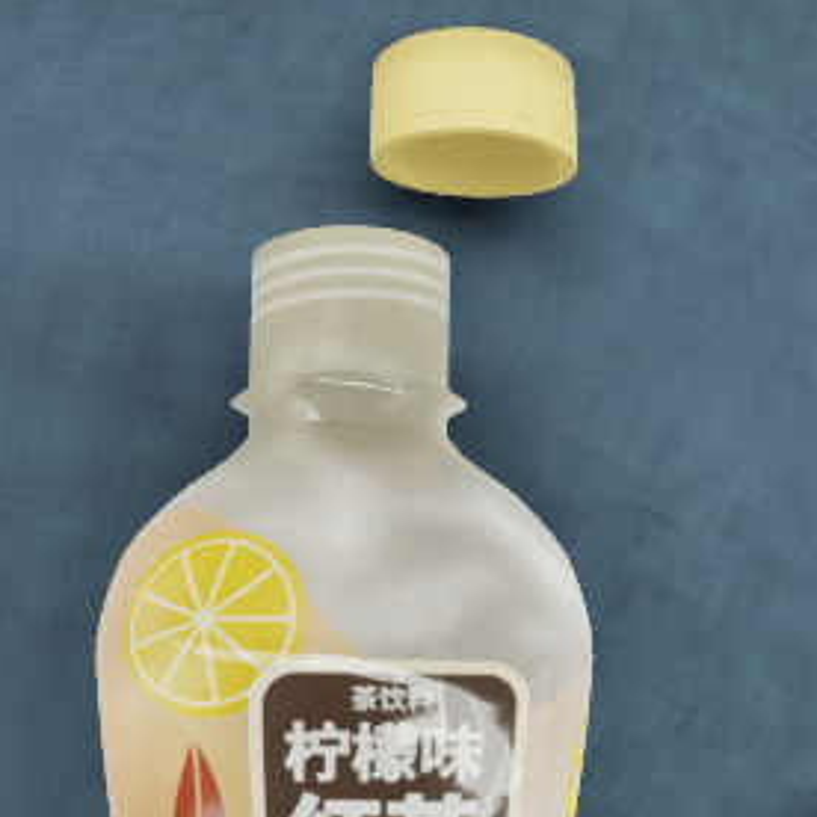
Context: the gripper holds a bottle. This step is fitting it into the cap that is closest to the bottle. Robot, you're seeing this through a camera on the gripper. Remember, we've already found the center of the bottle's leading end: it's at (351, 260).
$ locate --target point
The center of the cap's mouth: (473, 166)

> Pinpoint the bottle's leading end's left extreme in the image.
(254, 264)
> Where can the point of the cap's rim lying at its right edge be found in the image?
(562, 173)
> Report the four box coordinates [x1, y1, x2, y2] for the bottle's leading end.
[253, 225, 448, 289]
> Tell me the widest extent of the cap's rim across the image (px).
178 px
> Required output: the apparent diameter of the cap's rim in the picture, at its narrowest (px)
60 px
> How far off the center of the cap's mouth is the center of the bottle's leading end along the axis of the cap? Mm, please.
20.8 mm
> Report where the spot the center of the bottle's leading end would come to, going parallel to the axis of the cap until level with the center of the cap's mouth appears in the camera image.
(353, 129)
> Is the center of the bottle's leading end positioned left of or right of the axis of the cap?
Left
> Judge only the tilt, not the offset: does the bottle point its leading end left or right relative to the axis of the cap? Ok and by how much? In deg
Left, 0.1°
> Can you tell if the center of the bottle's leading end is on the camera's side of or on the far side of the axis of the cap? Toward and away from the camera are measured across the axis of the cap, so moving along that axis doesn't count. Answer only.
Camera's side
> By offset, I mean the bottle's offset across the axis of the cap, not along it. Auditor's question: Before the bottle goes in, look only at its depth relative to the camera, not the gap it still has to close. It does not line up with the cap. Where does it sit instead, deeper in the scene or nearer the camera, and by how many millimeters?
Nearer the camera, 13.8 mm
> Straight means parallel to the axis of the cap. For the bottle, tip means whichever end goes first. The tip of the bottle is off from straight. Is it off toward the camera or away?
away
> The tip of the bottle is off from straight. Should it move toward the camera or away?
toward
